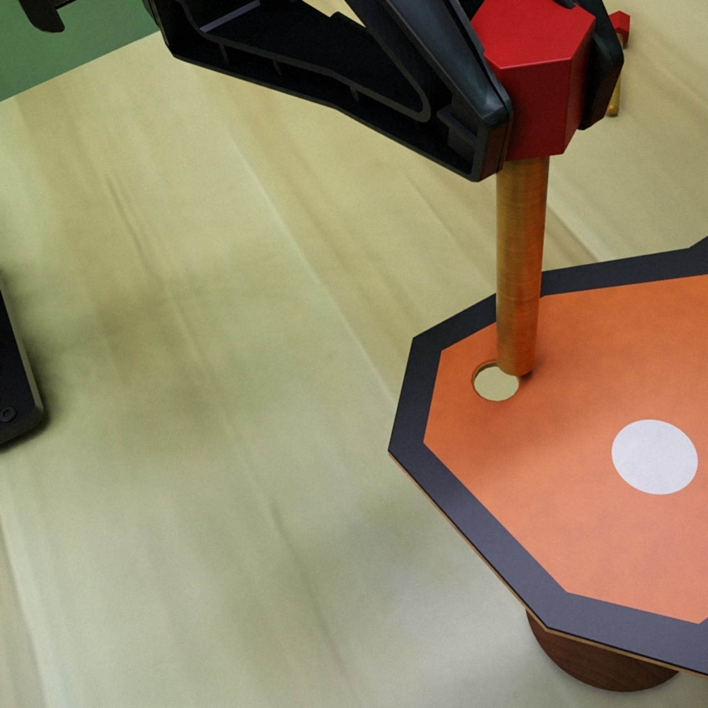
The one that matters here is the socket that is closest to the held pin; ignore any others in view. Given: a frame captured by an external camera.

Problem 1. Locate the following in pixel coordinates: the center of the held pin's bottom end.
[515, 363]
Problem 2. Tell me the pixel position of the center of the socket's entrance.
[496, 379]
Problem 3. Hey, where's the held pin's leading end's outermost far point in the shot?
[515, 347]
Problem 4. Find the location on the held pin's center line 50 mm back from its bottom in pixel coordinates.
[521, 200]
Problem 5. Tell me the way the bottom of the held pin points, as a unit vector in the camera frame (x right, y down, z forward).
[0.15, 0.53, 0.83]
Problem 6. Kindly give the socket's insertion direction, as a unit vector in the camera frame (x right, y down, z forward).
[0.14, 0.53, 0.83]
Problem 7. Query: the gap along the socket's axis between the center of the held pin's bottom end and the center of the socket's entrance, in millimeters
2.4 mm
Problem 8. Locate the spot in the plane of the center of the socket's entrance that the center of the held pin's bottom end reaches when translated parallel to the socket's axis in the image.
[515, 369]
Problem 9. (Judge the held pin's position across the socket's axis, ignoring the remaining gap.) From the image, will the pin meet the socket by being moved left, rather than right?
Yes
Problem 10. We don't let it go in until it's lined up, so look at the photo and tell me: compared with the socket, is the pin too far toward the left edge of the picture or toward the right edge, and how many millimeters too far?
Toward the right edge, 3.9 mm
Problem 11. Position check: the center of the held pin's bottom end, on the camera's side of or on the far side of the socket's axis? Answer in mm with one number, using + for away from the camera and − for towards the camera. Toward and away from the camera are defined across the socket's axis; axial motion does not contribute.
2.8
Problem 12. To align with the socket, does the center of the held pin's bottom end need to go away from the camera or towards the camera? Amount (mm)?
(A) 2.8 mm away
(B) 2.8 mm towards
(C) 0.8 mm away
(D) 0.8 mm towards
B
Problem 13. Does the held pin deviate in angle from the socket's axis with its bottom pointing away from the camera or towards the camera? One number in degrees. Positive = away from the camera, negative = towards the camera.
-0.1
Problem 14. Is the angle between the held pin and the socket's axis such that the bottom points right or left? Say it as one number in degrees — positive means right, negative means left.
0.4
